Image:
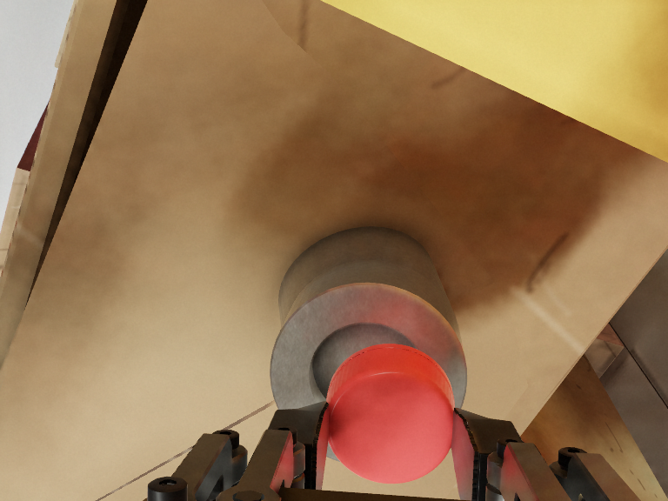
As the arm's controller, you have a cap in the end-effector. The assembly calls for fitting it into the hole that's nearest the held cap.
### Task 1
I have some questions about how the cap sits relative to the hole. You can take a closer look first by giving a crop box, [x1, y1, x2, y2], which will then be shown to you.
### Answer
[240, 210, 530, 500]
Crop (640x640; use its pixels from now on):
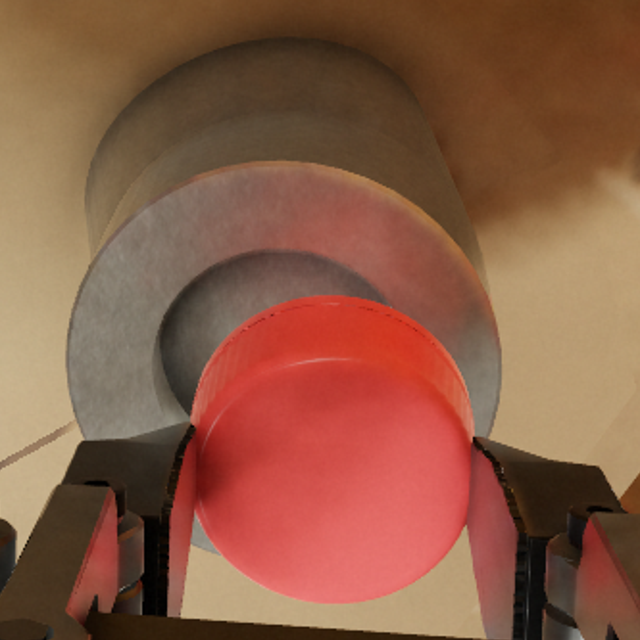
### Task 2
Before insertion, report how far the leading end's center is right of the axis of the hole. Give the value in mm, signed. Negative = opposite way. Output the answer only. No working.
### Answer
8.2
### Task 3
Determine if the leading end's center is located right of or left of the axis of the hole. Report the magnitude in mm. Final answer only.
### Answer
right, 8.2 mm
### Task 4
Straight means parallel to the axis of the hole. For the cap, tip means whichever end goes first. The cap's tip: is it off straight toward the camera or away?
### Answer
Toward, by 3°.
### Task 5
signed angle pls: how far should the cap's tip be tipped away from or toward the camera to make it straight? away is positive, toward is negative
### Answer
+3°
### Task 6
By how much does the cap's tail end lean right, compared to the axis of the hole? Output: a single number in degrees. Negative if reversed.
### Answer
1
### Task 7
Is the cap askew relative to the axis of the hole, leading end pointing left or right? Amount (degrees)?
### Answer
left, 1°
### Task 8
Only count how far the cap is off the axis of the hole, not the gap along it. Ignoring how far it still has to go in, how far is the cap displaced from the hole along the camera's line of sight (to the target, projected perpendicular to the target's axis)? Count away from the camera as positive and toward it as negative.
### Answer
-5.7 mm
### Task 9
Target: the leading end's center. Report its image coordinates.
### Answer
(331, 422)
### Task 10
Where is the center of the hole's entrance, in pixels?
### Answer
(281, 371)
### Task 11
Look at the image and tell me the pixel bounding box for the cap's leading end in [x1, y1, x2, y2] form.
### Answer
[193, 294, 471, 544]
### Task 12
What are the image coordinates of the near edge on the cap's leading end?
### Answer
(342, 294)
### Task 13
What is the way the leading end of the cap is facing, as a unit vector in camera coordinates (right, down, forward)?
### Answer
[0.08, -0.28, 0.96]
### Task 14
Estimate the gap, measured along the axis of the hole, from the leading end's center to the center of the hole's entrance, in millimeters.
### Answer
29.6 mm
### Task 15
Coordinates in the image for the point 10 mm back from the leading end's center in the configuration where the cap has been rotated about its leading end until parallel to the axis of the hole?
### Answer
(330, 453)
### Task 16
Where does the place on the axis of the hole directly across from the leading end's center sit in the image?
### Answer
(271, 453)
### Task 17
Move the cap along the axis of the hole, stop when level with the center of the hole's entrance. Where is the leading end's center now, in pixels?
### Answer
(334, 342)
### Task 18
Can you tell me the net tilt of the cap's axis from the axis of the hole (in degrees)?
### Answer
3°
